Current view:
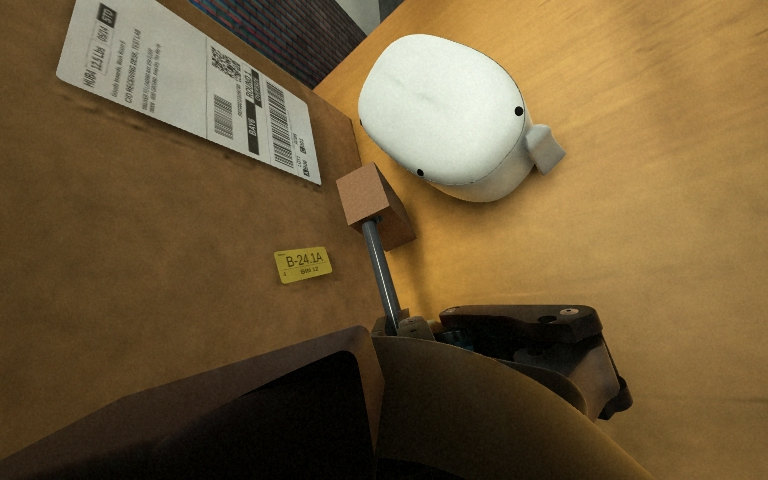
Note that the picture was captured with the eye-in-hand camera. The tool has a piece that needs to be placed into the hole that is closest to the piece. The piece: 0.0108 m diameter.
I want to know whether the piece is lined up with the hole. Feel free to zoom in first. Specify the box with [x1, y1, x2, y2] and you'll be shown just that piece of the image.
[320, 190, 420, 290]
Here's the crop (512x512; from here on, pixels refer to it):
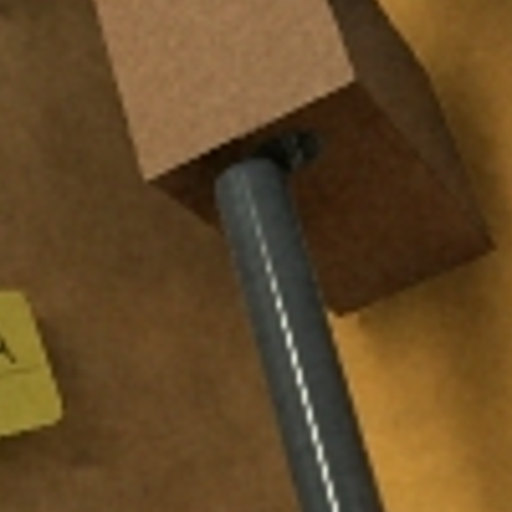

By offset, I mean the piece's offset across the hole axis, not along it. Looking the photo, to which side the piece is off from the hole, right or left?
Left

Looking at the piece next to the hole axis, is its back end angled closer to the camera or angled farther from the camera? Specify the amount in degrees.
closer, 4°
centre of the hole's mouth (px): [284, 155]
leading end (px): [247, 175]
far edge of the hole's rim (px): [289, 172]
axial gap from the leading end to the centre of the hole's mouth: 3 mm
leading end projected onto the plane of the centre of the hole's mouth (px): [242, 160]
